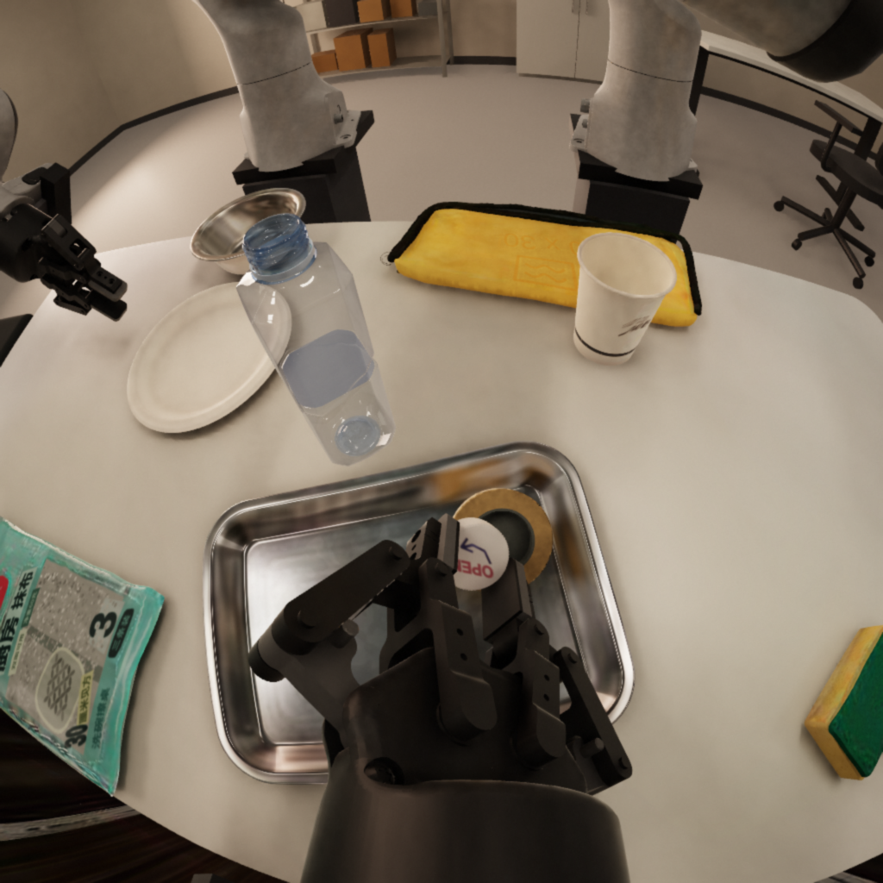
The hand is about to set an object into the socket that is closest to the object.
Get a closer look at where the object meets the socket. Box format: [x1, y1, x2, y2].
[360, 390, 600, 630]
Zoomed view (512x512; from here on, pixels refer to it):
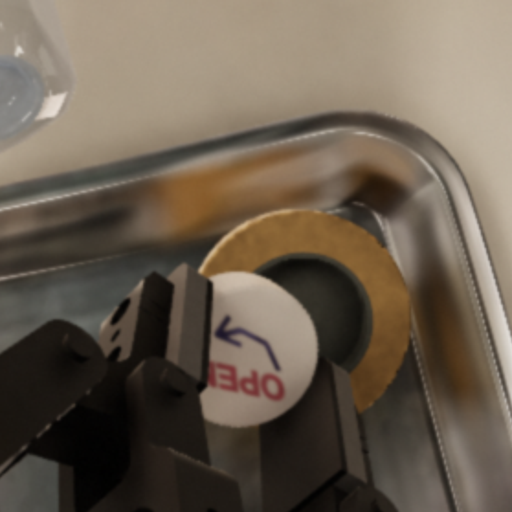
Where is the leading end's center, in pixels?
(231, 343)
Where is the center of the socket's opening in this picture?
(301, 323)
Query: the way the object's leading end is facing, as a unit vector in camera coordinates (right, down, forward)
[-0.21, -0.05, 0.98]
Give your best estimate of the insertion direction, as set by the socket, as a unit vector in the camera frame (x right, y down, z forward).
[0.02, 0.06, 1.00]
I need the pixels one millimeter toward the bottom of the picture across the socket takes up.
3.9
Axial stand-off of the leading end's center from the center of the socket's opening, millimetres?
Hard to tell when looking along the axis: roughly 23 to 49 mm. A side view would settle it.
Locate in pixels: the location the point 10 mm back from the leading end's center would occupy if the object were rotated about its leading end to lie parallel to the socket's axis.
(233, 351)
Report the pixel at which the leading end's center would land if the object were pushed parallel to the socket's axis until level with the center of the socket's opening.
(226, 318)
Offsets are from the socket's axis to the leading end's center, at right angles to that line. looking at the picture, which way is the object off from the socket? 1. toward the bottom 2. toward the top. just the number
2
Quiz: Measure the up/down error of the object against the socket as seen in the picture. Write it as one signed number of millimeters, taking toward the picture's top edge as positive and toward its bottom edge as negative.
+1.5 mm
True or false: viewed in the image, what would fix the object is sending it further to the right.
True
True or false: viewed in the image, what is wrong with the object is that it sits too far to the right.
False
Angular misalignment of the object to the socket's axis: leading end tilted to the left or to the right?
Left
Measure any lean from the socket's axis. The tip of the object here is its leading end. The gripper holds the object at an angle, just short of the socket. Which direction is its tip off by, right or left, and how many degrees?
Left, 13.4 degrees
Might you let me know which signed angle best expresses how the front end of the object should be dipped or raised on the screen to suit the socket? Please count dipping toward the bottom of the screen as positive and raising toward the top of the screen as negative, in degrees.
+6.3°
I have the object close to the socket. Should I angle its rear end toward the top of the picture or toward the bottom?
Top
